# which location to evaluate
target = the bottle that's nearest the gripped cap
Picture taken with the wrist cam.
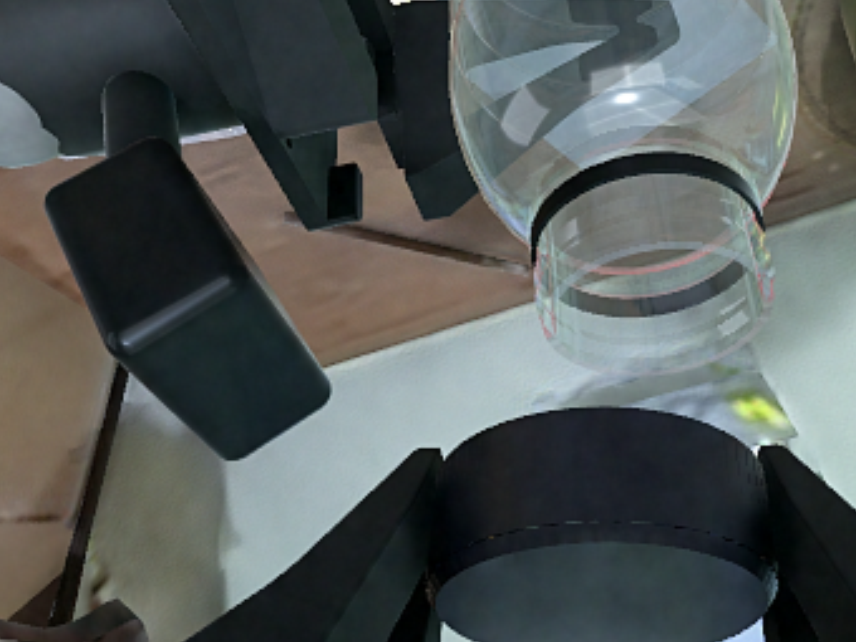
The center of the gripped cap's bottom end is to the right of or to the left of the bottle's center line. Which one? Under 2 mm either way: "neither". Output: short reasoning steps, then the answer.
Leading end at (599, 491), bottle at (658, 316)
Gap along the axis ≈ 36.2 mm
Pushed straight on, it lands at (577, 252)
Its miss has a component of 72.3 px to the left
Scale that way ≈ 6.7 px/mm
Offset = 72.3 / 6.7 = 10.8 mm
So: left

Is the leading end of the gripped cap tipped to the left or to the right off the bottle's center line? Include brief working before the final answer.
Leading end at (599, 491)
10 mm back along its center line: (601, 574)
If it were straight, that would be at (607, 575)
The difference has a component of 5.9 px to the left
At about 8.96 px/mm, that's 5.9 / 8.96 = 0.7 mm
Its tail end leans asin(0.7 / 10) = 4° that way, so its leading end points to the right
So: right

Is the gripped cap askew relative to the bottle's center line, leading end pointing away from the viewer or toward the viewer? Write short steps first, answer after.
If it were straight, the gripped cap would be seen about 66° from end-on
It's seen about 64° from end-on
Its tail end leans 66 - 64 = 2° toward the viewer, so its leading end points away from the viewer
So: away

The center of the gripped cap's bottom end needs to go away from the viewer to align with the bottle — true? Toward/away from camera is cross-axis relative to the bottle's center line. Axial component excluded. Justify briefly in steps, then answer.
Leading end at (599, 491), bottle at (658, 316)
Gap along the axis ≈ 36.2 mm
Pushed straight on, it lands at (577, 252)
Its miss has a component of 72.6 px toward the viewer
Scale that way ≈ 3.95 px/mm
Offset = 72.6 / 3.95 = 18.4 mm
So: yes
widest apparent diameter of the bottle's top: 233 px
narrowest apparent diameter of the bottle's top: 130 px
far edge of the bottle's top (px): (662, 375)
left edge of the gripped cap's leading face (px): (438, 500)
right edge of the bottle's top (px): (775, 301)
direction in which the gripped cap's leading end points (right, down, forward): [-0.01, -0.78, 0.63]
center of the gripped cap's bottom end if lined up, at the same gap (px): (692, 538)
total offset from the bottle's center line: 21.3 mm
